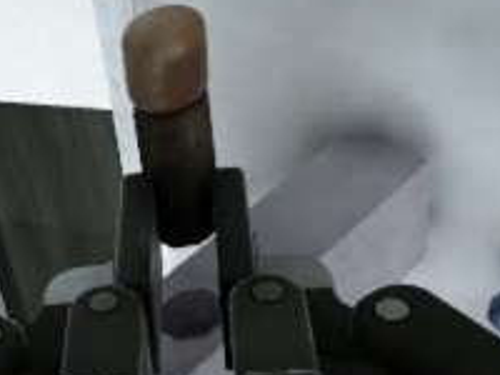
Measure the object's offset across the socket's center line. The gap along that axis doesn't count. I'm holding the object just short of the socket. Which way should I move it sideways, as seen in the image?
Left.
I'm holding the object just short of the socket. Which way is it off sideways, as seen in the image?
Right.
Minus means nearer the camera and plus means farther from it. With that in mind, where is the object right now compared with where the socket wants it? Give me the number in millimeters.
+1.7 mm
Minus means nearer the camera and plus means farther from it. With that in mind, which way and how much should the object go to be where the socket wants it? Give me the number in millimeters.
-1.7 mm
